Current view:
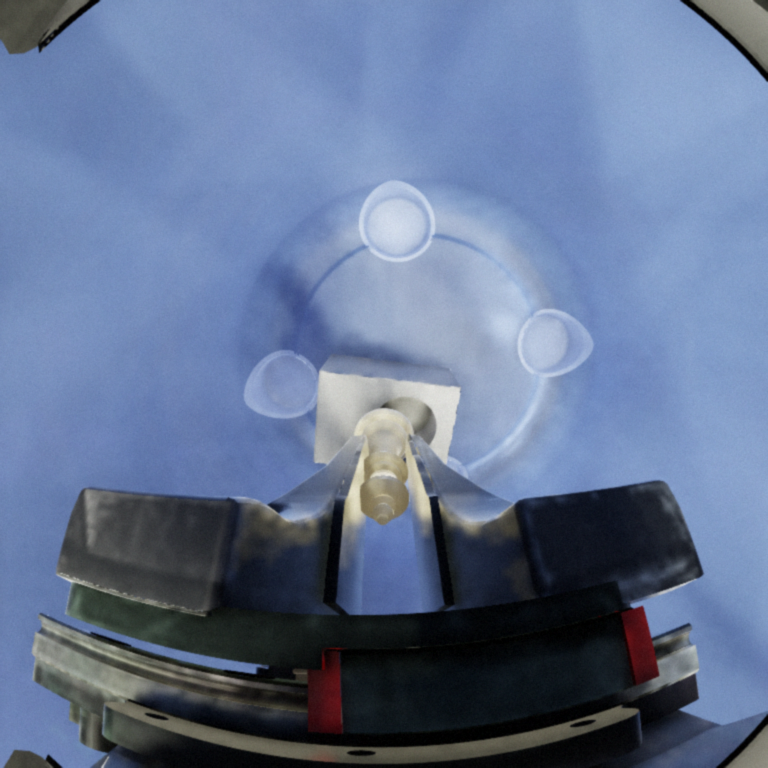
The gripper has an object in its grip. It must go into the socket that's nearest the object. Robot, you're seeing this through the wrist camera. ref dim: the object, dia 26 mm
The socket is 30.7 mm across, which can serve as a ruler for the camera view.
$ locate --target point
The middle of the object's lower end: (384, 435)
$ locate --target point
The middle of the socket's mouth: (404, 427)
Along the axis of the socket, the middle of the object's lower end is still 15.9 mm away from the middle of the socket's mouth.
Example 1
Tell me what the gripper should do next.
Shift the object 10 mm right and 3 mm away from the camera. Then guide it straight in.
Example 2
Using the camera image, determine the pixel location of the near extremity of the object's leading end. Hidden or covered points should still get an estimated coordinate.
(382, 407)
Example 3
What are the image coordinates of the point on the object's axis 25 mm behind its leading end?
(383, 462)
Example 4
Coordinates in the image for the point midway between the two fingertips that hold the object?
(382, 431)
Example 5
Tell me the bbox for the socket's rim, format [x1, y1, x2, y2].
[372, 396, 436, 455]
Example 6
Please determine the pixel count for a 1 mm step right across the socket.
2.1
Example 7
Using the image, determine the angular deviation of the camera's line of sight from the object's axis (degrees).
24.5
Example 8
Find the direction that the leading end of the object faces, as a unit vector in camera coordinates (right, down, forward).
[0.01, -0.29, 0.96]
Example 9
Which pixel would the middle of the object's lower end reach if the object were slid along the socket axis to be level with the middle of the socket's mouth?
(384, 422)
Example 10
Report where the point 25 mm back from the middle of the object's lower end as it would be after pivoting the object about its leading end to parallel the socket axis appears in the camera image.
(383, 462)
